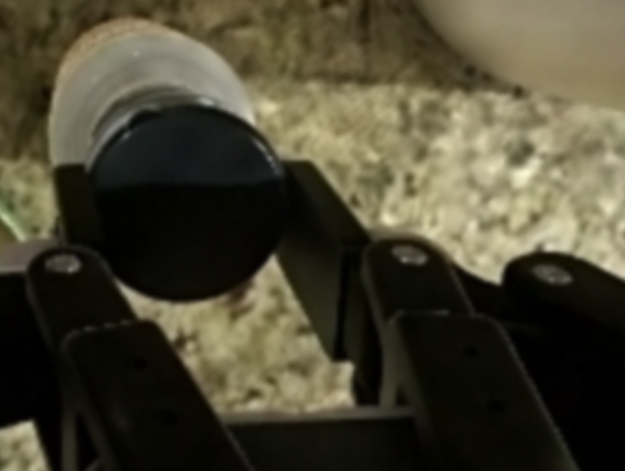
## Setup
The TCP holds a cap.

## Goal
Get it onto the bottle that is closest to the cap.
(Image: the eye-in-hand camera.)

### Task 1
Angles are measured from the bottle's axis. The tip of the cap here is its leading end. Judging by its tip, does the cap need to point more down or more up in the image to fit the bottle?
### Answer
down
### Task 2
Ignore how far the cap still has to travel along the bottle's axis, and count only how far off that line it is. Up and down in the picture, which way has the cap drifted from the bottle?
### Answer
Down
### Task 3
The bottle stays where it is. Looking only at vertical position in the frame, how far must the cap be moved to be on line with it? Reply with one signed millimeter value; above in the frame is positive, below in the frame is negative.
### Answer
+4.9 mm
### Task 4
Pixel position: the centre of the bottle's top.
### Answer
(162, 156)
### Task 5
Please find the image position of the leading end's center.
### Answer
(175, 185)
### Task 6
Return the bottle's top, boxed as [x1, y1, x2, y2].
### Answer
[88, 82, 235, 228]
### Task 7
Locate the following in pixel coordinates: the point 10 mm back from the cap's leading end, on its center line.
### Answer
(184, 202)
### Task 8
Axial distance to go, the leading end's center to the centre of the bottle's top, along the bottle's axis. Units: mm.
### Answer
Hard to tell when looking along the axis: probably 1 to 20 mm. A side view would settle it.
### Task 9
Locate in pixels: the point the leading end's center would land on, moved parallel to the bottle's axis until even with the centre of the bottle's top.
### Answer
(172, 178)
